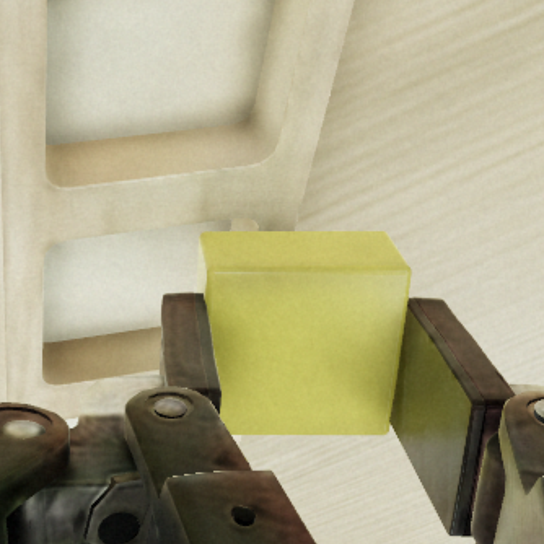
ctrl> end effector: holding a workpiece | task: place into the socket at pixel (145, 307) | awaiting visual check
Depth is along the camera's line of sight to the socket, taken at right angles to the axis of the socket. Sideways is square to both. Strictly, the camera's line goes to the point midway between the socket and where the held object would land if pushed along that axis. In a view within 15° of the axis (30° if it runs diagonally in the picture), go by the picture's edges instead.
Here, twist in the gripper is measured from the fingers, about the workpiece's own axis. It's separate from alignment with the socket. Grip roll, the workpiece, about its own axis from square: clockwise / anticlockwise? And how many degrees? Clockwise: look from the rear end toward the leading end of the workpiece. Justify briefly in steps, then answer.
Across its leading end, its midline runs from x=195, y=311 to x=377, y=311
Square in the fingers, that would run from x=195, y=310 to x=377, y=312
So it's rolled about 1° anticlockwise
So: 1° anticlockwise
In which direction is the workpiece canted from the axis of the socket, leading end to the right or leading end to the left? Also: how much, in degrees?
5° right
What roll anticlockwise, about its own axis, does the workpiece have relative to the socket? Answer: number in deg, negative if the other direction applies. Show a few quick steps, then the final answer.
Across its leading end, its midline runs from x=195, y=311 to x=377, y=311
Matched to the socket, that would run from x=195, y=310 to x=377, y=312
So it's rolled about 1° anticlockwise
So: +1
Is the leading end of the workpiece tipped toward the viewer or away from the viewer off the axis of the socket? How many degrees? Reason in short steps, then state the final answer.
If it were straight, the workpiece would be seen about 53° from end-on
It's seen about 28° from end-on
Its rear end leans 53 - 28 = 25° toward the viewer, so its leading end points away from the viewer
So: 25° away
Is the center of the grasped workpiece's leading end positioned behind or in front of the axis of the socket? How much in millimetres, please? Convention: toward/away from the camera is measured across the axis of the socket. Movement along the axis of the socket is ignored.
0.3 mm in front
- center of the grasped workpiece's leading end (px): x=285, y=311
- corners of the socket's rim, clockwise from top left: x=44, y=243, x=263, y=215, x=230, y=359, x=41, y=388
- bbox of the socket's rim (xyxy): [41, 215, 263, 388]
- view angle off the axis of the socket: 50°
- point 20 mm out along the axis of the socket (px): x=176, y=388
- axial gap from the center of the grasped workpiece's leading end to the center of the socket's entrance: 14.1 mm
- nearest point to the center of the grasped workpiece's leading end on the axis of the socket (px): x=167, y=363
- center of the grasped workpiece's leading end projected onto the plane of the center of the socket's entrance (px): x=258, y=256
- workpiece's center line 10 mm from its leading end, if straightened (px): x=307, y=354
